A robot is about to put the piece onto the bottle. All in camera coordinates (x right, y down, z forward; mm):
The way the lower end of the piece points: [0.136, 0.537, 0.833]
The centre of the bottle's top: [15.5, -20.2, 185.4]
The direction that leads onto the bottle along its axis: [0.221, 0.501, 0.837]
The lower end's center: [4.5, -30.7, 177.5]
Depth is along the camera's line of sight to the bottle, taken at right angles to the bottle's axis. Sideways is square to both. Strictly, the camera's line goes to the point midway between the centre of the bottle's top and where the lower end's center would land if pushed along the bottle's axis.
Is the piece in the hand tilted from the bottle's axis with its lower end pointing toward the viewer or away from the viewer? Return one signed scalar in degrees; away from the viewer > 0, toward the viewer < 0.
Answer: -1
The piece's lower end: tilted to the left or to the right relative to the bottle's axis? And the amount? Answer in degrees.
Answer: left, 5 deg
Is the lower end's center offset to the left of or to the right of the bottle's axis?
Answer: left
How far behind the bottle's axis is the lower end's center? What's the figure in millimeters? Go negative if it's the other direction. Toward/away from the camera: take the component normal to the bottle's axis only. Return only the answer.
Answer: 6
